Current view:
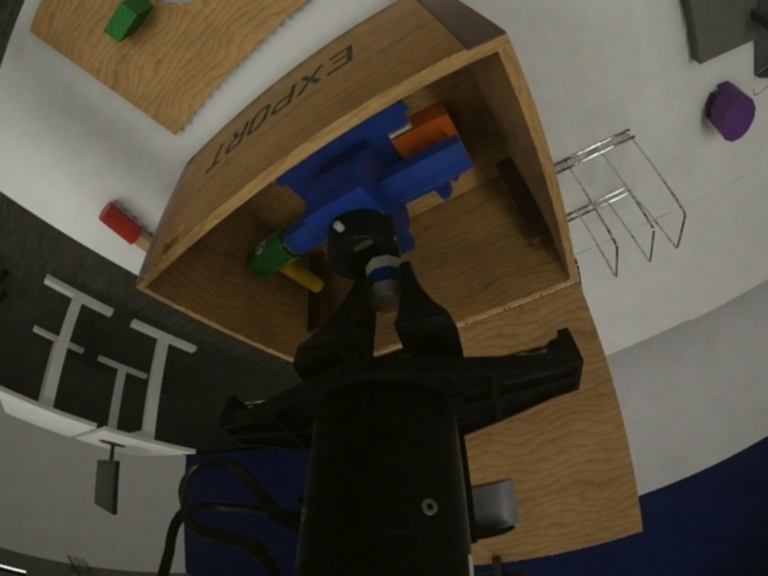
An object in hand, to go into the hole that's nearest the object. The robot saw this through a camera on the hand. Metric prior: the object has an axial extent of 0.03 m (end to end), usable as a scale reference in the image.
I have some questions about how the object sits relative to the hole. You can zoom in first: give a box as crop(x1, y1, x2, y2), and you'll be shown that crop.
crop(280, 190, 470, 380)
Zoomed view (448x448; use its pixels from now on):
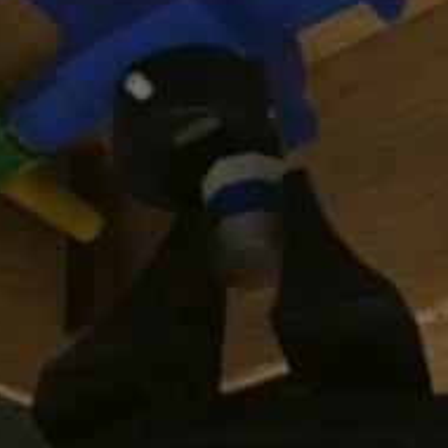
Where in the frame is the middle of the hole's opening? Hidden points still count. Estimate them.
(198, 166)
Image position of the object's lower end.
(246, 175)
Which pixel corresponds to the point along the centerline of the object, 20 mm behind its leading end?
(253, 237)
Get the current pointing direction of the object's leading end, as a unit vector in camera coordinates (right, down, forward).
[-0.09, -0.82, 0.56]
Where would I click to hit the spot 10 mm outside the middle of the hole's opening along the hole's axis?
(200, 197)
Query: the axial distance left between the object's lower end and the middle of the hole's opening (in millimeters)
1 mm
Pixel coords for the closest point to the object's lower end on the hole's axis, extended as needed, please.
(198, 168)
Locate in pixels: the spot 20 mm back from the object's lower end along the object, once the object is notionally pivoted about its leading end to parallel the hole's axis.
(253, 237)
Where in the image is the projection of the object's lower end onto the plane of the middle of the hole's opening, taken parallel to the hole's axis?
(245, 173)
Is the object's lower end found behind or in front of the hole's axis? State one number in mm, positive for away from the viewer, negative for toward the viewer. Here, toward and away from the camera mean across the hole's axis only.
+5
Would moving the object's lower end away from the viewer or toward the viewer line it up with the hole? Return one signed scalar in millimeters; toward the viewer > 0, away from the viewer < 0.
+5
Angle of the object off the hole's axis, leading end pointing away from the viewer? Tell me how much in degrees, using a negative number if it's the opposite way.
0
